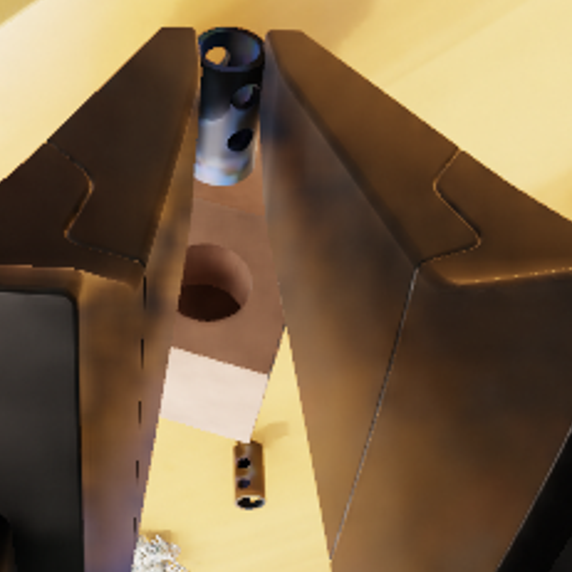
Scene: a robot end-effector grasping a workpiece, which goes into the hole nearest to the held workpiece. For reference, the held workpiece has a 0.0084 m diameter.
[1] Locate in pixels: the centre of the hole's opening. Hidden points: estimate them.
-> [206, 281]
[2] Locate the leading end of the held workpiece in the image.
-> [219, 163]
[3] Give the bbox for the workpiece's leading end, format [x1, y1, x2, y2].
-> [185, 140, 254, 188]
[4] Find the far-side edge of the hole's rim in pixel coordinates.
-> [211, 243]
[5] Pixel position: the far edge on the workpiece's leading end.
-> [222, 140]
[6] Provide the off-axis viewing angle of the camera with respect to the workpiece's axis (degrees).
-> 45.9 deg
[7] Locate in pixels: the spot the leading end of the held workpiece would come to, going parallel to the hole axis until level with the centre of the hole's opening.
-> [212, 225]
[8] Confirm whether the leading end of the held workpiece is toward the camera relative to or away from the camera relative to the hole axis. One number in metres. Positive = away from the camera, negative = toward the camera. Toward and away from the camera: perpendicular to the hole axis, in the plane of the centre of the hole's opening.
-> +0.0089
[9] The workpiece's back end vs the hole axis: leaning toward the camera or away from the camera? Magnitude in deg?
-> Away, 8.5 deg
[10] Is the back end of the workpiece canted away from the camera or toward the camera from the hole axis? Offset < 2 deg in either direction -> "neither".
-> Away
